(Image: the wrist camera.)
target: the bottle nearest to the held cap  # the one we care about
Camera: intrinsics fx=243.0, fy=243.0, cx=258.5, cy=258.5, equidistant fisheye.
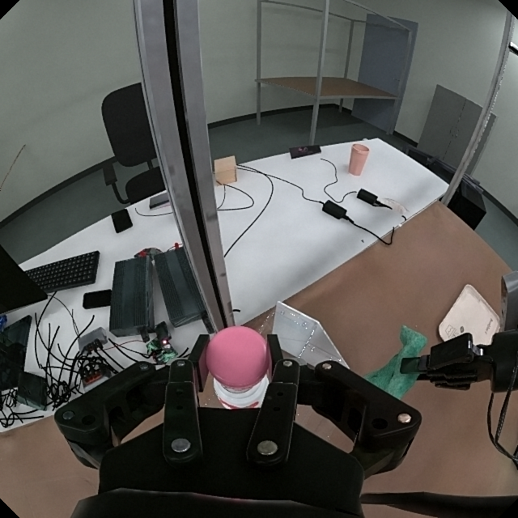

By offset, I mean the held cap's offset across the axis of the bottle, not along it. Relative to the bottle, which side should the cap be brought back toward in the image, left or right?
Left

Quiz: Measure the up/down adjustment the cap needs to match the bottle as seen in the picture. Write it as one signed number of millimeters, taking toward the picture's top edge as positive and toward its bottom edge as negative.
+1.6 mm

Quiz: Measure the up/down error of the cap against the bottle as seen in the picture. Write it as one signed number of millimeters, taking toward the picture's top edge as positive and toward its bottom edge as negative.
-1.6 mm

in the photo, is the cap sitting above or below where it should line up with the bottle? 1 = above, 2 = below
2
